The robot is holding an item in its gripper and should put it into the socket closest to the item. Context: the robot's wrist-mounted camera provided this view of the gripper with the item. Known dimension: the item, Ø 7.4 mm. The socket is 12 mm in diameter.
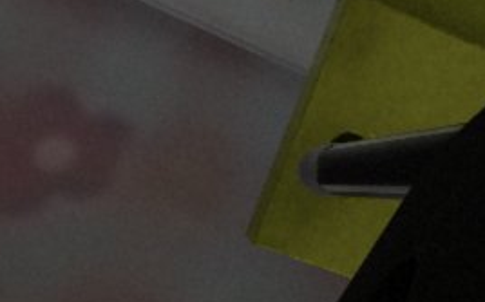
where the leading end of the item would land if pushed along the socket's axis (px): [305, 168]

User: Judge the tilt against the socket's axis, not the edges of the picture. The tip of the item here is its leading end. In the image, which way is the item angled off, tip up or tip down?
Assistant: Tip down

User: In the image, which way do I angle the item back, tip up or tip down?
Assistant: Tip up

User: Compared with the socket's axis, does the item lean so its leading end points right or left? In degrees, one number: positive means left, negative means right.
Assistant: 3

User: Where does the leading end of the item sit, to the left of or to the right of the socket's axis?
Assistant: left

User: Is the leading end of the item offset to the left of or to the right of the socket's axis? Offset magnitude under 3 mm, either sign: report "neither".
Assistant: left
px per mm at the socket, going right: 5.9
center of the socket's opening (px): [356, 166]
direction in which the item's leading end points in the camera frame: [-0.33, 0.10, 0.94]
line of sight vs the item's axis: 12°
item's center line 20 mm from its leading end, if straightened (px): [340, 176]
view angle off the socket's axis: 11°

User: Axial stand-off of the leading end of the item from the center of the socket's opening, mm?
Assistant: Unclear when looking along the axis: about 0 to 17 mm. A look from the side would help.
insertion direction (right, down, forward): [-0.28, 0.06, 0.96]
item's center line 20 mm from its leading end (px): [348, 169]
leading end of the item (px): [317, 170]
